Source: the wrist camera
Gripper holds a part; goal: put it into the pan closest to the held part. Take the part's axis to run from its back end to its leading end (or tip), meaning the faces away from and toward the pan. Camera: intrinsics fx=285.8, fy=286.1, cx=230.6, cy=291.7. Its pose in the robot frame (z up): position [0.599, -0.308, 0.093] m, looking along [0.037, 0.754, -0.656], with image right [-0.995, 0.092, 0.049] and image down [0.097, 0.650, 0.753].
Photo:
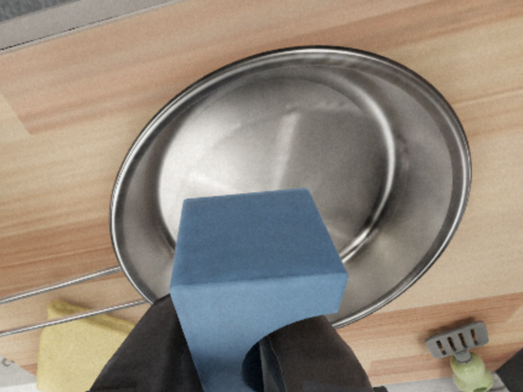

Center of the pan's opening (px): [284, 258]
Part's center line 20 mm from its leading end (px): [255, 337]
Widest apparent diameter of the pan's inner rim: 344 px
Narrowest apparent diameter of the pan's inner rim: 265 px
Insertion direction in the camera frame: [-0.05, -0.75, 0.66]
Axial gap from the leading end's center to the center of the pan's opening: 4 mm
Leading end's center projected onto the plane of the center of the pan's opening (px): [248, 274]
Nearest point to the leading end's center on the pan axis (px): [286, 267]
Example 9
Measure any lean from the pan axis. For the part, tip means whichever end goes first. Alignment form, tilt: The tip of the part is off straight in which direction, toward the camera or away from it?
The tip is off straight by 2° away from the camera.
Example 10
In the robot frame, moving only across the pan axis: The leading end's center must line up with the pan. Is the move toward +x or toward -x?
-x
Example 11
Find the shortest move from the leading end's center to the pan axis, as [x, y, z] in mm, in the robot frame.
[-11.2, -5.6, 0.0]
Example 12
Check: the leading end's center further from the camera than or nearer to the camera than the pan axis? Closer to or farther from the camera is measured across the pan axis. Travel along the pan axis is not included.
Further
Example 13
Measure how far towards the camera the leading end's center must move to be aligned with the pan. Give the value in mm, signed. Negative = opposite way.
4
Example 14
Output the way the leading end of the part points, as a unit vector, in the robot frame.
[-0.01, 0.04, -1.00]
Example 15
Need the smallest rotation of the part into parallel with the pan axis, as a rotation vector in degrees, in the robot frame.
[-2, -1, 0]
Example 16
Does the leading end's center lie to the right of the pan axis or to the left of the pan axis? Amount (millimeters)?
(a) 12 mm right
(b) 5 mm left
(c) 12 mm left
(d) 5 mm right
c
